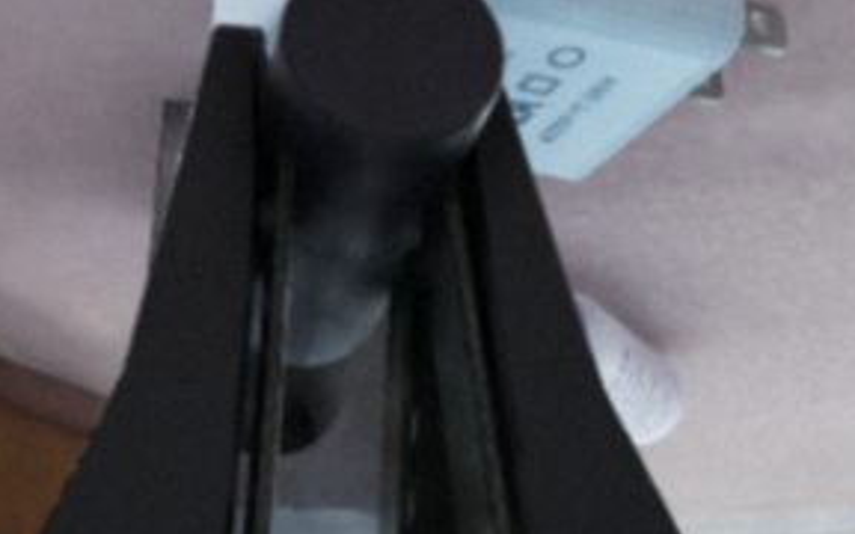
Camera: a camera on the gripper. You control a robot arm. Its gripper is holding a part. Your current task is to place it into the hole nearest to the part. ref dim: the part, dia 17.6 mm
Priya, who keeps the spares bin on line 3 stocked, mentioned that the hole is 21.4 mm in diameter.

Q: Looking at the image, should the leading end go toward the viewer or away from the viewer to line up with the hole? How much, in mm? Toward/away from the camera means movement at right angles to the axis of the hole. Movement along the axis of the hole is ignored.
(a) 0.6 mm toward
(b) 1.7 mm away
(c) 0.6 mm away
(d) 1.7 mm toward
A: b

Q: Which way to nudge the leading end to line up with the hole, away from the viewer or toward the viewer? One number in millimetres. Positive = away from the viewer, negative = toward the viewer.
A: 1.7
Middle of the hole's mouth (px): x=268, y=375
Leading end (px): x=299, y=290
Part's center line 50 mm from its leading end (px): x=393, y=44
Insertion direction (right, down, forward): [-0.18, 0.48, 0.86]
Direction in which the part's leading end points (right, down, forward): [-0.19, 0.49, 0.85]
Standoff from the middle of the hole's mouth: 34.7 mm
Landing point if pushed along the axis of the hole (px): x=265, y=387
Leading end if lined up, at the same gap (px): x=303, y=275
